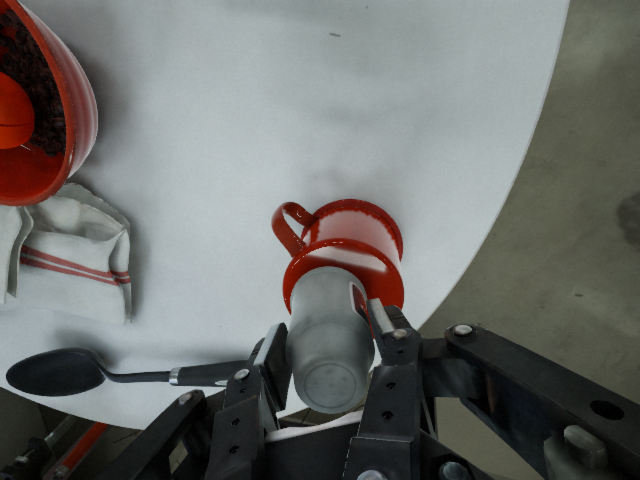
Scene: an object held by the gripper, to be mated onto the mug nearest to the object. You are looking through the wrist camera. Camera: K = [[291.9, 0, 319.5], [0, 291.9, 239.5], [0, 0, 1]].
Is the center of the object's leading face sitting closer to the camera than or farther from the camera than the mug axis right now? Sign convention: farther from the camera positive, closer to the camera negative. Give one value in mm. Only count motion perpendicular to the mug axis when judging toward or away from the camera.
-3.5

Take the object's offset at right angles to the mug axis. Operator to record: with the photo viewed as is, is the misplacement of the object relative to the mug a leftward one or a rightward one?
Leftward

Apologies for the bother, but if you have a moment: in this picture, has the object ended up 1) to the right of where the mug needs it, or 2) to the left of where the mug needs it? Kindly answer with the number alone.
2

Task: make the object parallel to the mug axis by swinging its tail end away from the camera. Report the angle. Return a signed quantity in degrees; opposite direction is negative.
10

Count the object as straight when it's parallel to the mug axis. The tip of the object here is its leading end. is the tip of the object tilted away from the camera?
yes

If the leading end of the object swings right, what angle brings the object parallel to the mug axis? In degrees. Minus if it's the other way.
6

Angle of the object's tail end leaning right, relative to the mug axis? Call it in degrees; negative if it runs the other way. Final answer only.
6

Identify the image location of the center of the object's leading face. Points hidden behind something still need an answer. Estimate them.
(328, 301)

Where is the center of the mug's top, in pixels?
(340, 298)

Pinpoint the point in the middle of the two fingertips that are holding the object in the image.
(330, 327)

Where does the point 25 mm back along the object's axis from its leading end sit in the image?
(328, 322)

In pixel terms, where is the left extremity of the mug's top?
(282, 284)

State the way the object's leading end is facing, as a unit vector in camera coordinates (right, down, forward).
[0.03, -0.24, 0.97]

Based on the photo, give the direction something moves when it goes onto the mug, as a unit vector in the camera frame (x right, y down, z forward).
[0.17, -0.38, 0.91]

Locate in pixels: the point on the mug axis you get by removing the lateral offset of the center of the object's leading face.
(338, 308)

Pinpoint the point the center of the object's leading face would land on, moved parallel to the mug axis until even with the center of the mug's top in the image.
(331, 291)
